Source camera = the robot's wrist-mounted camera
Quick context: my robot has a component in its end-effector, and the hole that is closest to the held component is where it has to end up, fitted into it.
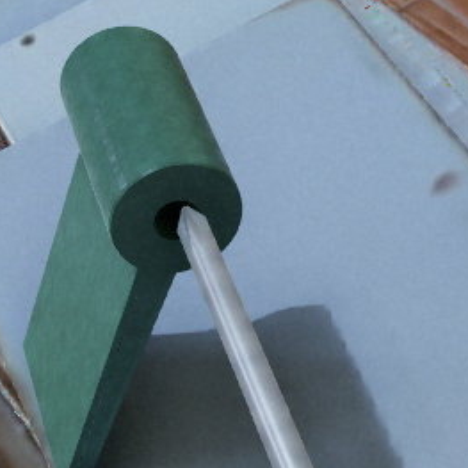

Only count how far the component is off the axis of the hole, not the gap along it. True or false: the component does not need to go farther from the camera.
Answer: False
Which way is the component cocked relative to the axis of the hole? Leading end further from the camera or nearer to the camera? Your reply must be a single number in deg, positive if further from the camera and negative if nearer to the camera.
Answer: 1
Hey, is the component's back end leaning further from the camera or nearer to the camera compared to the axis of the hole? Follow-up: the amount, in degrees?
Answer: 1° nearer
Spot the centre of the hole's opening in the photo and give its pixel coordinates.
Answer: (177, 220)
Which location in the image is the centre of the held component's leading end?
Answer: (184, 206)
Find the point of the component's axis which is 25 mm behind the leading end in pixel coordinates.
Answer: (225, 308)
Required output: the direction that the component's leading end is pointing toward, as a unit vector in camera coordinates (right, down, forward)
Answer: [-0.31, -0.66, 0.68]
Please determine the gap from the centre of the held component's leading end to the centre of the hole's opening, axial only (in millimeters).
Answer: 3.5
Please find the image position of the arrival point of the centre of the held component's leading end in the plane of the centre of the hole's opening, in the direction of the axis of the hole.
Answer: (178, 193)
